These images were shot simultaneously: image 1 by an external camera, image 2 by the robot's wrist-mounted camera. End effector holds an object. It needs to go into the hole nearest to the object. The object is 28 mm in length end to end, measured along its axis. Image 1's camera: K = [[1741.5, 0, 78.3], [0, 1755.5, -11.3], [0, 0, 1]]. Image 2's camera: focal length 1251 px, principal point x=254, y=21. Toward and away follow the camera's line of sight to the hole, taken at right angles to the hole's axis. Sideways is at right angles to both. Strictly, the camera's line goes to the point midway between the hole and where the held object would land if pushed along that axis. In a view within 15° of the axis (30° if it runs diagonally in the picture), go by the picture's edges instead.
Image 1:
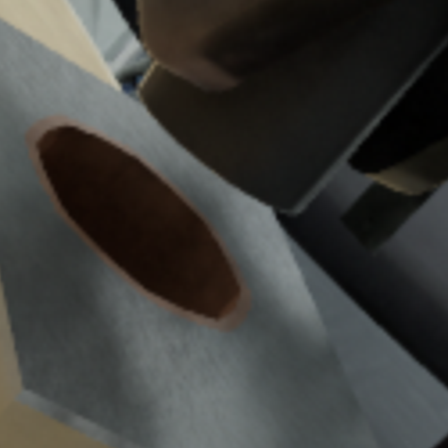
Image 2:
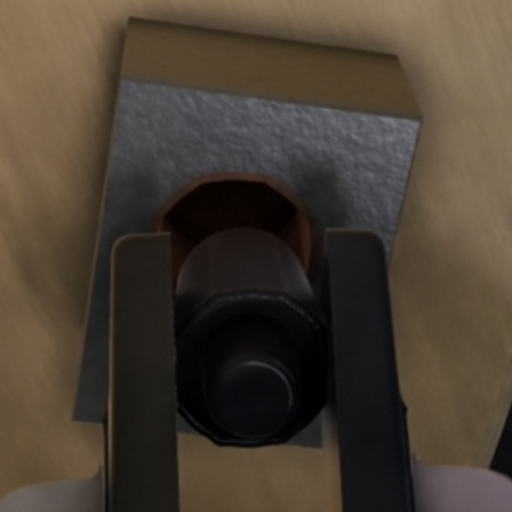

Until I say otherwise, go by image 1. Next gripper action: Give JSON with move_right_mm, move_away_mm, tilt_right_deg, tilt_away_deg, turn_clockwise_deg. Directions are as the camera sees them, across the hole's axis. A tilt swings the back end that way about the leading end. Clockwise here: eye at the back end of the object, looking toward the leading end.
{"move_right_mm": -0.9, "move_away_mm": -0.2, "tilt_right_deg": 5, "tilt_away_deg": -7, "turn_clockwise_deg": 0}
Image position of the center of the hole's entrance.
x=140, y=218
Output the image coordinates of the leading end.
x=217, y=150
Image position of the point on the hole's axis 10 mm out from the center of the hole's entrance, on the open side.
x=222, y=128
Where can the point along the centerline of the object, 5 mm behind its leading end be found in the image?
x=256, y=99
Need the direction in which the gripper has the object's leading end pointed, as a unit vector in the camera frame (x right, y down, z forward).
[-0.58, 0.80, 0.17]
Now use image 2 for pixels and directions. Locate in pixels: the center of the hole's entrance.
x=233, y=249
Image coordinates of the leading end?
x=241, y=287
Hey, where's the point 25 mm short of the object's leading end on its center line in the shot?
x=252, y=382
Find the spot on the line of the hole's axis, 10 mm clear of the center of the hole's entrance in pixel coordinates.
x=235, y=290
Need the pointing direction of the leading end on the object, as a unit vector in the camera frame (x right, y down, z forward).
[-0.06, -0.19, 0.98]
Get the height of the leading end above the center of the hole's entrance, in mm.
8 mm
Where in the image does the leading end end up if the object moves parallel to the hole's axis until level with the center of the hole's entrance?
x=239, y=252
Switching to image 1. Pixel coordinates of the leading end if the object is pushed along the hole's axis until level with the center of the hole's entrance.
x=149, y=225
